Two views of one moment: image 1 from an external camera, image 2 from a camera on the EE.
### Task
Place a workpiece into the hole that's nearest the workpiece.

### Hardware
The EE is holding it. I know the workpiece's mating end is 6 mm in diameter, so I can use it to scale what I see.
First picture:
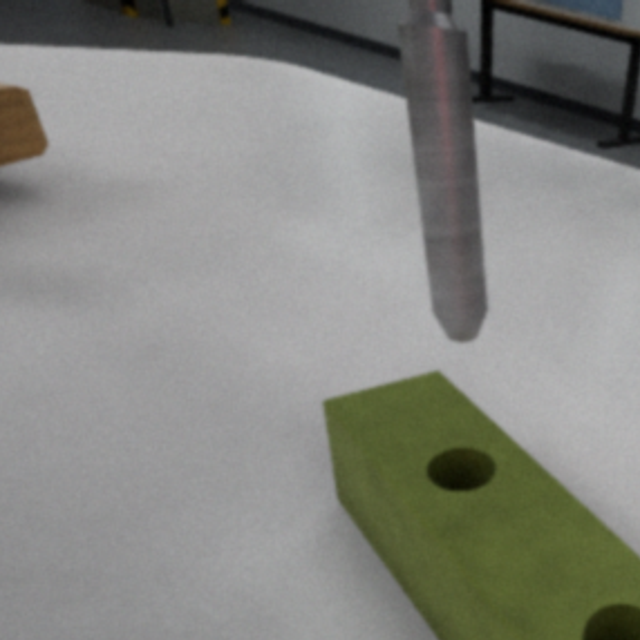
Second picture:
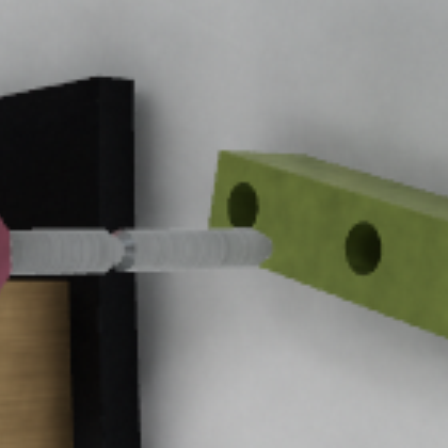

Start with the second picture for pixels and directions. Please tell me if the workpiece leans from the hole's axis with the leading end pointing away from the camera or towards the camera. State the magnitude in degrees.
Away, 9°
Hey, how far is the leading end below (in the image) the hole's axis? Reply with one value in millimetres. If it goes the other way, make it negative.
-0.1
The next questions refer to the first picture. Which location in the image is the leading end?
[463, 338]
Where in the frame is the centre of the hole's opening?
[462, 468]
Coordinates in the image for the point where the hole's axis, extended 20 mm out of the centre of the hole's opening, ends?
[463, 340]
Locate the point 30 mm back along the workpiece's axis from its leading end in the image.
[433, 35]
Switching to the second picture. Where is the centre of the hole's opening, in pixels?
[363, 248]
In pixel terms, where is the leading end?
[266, 247]
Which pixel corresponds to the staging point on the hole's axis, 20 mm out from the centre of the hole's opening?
[268, 248]
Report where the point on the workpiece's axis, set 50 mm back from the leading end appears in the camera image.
[14, 252]
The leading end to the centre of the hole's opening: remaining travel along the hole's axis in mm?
20.4 mm
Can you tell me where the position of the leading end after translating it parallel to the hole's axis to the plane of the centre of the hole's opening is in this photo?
[362, 247]
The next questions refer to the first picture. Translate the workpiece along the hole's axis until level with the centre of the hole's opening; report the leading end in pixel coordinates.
[461, 469]
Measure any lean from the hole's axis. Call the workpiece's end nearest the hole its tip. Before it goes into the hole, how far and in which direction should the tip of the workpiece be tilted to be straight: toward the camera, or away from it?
7° away from the camera
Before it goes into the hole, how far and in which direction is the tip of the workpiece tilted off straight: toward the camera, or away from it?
7° toward the camera
